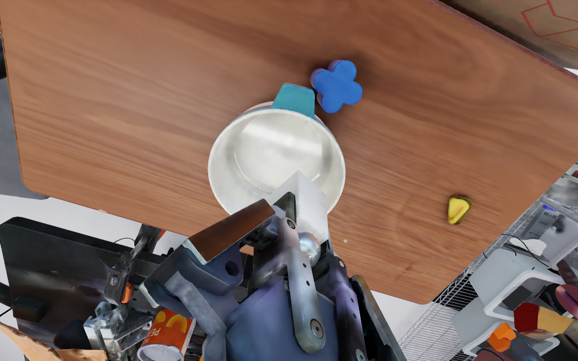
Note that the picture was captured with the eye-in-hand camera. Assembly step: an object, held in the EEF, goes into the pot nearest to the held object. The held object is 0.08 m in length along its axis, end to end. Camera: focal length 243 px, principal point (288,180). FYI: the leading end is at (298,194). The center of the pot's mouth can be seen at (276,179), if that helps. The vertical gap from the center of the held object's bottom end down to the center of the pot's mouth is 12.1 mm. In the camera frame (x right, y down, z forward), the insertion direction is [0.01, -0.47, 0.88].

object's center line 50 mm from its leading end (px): (299,231)
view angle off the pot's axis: 28 degrees
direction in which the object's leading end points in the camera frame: [0.01, -0.46, 0.89]
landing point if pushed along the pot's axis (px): (297,187)

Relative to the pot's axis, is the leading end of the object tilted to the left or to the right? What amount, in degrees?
0 degrees

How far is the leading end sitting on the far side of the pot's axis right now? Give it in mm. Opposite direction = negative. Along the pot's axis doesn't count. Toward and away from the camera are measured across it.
+8.1
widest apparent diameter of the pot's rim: 132 px
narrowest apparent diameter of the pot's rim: 117 px
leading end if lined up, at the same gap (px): (276,185)
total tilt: 0 degrees
